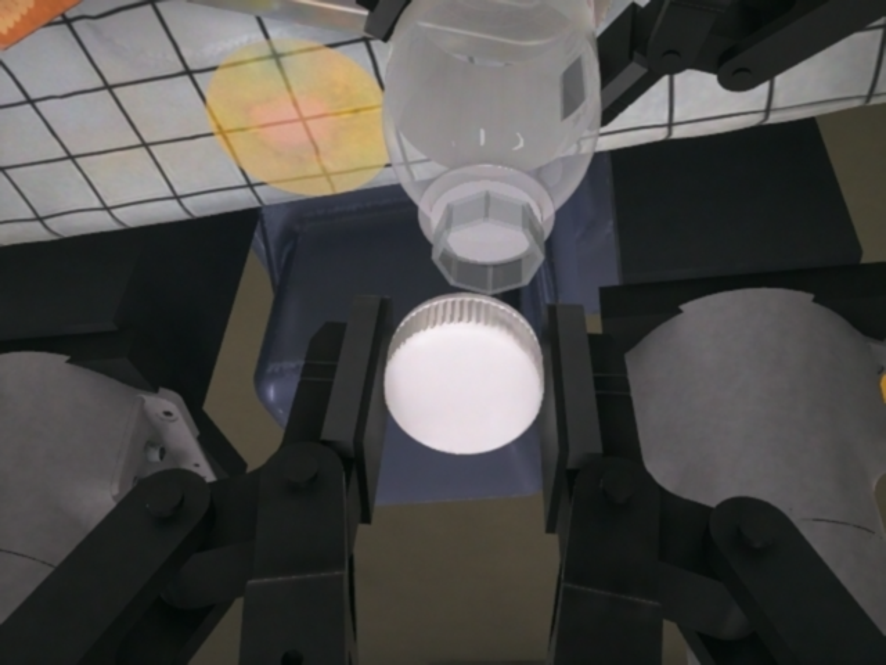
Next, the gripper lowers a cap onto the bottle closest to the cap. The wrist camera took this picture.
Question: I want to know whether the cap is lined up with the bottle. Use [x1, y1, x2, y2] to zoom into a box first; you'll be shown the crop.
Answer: [280, 140, 590, 450]
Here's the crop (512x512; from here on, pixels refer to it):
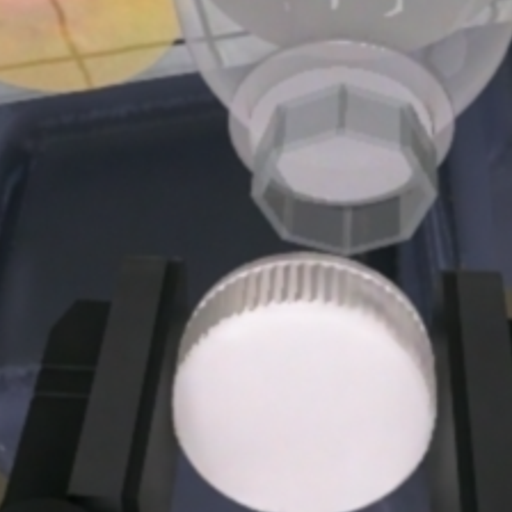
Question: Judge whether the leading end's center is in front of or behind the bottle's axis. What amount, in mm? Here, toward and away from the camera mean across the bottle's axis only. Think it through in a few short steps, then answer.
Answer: Leading end at (306, 360), bottle at (344, 194)
Gap along the axis ≈ 28.7 mm
Pushed straight on, it lands at (316, 183)
Its miss has a component of 9.7 px toward the viewer
Scale that way ≈ 5.29 px/mm
Offset = 9.7 / 5.29 = 1.8 mm
Answer: 1.8 mm in front
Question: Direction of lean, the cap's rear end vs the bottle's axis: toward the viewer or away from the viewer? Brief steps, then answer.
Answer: If it were straight, the cap would be seen about 54° from end-on
It's seen about 33° from end-on
Its rear end leans 54 - 33 = 21° toward the viewer, so its leading end points away from the viewer
Answer: Toward
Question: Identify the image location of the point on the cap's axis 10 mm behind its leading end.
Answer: (302, 409)
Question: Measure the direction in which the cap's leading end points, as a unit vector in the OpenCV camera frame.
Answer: [0.06, -0.51, 0.86]
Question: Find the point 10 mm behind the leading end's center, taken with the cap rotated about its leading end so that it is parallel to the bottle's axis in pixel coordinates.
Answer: (301, 431)
